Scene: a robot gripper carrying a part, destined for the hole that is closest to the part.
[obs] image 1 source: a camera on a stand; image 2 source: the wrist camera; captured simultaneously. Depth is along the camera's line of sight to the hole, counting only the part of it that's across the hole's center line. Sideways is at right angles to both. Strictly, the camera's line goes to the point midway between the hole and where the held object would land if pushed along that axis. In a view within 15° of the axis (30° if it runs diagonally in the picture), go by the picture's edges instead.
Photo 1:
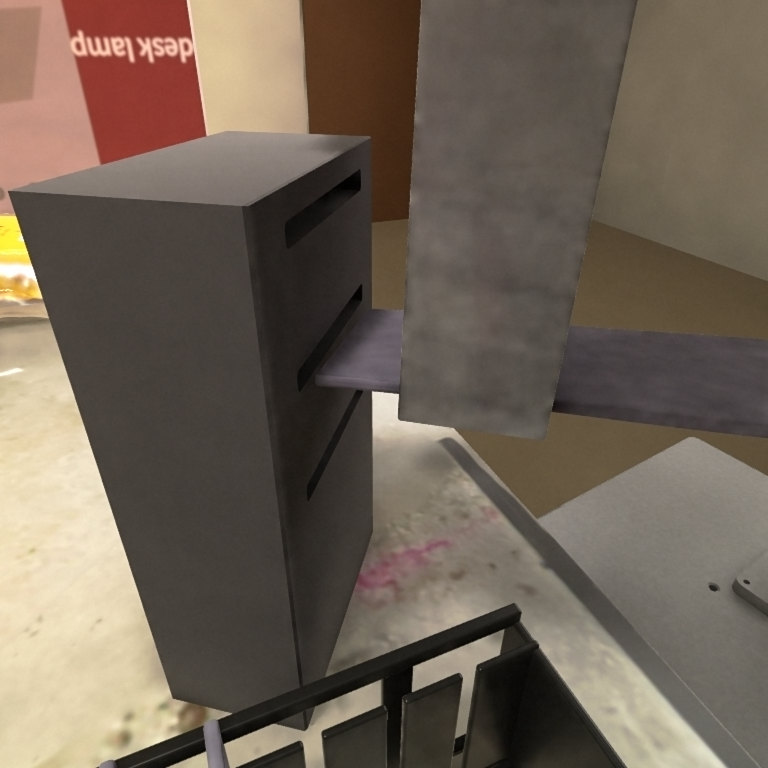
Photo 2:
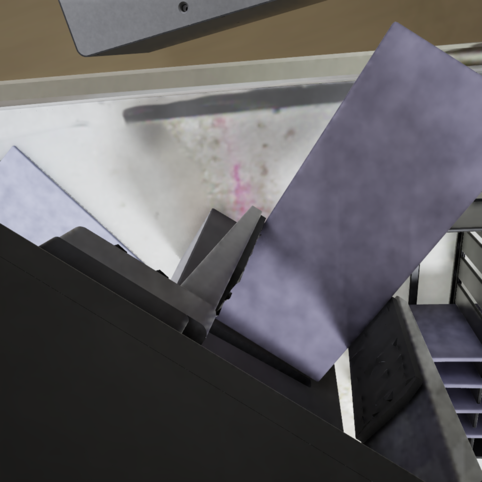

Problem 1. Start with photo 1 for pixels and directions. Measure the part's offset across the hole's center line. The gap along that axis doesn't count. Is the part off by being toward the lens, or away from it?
Toward the lens, 0.8 mm.
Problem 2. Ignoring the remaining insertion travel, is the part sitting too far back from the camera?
No.
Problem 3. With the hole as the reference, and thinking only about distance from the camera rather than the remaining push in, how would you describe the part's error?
Closer to the camera than the target
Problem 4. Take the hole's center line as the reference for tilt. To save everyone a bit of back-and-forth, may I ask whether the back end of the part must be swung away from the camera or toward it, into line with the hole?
Toward
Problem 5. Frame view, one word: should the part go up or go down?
up
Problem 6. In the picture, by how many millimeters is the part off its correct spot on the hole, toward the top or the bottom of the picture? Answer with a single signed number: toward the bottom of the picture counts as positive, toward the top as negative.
+2.1 mm
